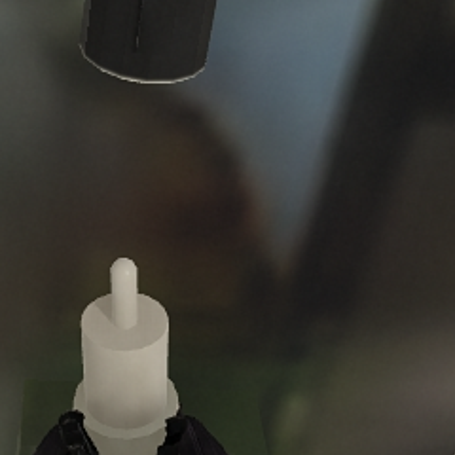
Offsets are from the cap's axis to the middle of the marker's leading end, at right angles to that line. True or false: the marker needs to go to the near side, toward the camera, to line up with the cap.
False

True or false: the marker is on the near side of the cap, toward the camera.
True

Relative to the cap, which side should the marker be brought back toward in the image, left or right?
Left

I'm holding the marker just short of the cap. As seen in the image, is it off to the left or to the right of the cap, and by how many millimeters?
To the right, 1 mm

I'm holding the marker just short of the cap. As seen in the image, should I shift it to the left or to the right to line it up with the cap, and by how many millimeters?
To the left, 1 mm

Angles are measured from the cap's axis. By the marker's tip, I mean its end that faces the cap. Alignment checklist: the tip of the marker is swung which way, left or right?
left

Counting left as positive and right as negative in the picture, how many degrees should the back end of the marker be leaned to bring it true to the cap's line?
8°

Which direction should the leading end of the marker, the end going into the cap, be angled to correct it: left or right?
right
